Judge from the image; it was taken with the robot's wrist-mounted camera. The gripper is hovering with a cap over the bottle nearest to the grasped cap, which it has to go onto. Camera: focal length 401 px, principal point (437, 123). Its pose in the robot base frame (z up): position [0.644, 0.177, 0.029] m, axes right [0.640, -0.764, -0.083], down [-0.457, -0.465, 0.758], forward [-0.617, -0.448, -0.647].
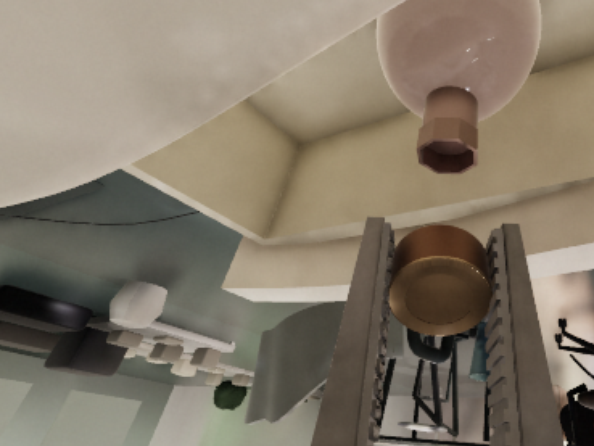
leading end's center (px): (439, 262)
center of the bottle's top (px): (447, 157)
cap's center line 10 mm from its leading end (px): (439, 287)

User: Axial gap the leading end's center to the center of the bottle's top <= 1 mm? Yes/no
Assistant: no
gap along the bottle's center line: 39.8 mm
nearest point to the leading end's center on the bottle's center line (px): (438, 262)
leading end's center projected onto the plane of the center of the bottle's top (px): (448, 156)
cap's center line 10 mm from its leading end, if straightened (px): (437, 295)

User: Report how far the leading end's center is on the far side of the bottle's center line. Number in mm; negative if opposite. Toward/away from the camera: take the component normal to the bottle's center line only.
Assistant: -0.4

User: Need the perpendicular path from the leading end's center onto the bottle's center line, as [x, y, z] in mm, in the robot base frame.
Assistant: [-0.6, 0.1, 0.0]

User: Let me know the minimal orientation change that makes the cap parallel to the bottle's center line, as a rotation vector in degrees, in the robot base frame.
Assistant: [13, -23, 0]

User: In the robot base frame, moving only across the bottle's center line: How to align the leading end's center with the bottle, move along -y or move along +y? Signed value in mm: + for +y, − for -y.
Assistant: 0.1

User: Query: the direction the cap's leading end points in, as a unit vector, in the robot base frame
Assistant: [-0.38, -0.23, -0.89]

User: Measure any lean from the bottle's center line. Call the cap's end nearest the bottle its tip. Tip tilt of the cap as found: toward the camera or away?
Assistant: As found, the tip is tilted 26° away from the camera.
